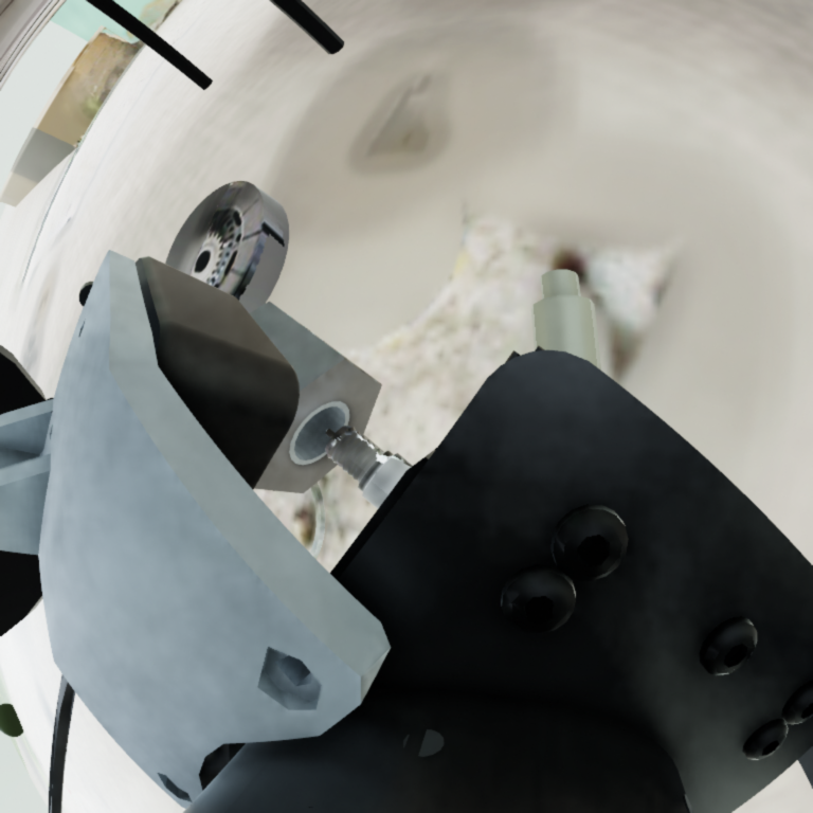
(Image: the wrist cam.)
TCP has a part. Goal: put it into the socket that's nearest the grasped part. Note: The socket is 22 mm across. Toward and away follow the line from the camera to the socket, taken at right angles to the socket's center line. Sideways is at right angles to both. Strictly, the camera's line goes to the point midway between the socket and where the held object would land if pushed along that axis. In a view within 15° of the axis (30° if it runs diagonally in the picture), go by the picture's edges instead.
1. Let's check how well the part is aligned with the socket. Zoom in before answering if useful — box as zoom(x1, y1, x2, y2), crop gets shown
zoom(300, 350, 450, 500)
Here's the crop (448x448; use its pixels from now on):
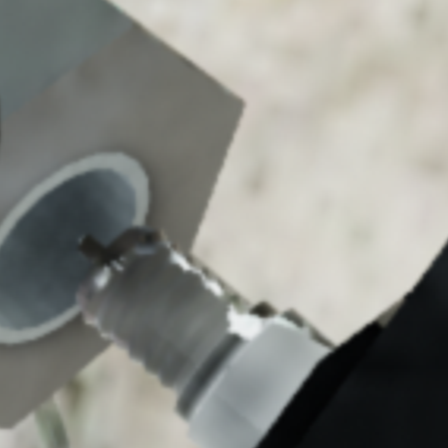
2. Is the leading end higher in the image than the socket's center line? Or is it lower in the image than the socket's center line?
Higher
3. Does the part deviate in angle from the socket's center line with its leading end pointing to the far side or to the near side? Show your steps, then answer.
If it were straight, the part would be seen about 59° from end-on
It's seen about 73° from end-on
Its rear end leans 73 - 59 = 14° to the far side, so its leading end points to the near side
Final answer: Near side
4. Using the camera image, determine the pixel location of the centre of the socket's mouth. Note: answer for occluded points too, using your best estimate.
(63, 251)
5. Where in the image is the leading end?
(80, 239)
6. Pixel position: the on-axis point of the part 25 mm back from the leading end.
(249, 381)
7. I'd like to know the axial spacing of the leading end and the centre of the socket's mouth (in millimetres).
0.2 mm
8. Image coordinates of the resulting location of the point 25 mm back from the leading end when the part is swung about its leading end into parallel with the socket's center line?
(234, 378)
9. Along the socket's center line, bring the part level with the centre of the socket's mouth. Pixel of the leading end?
(79, 238)
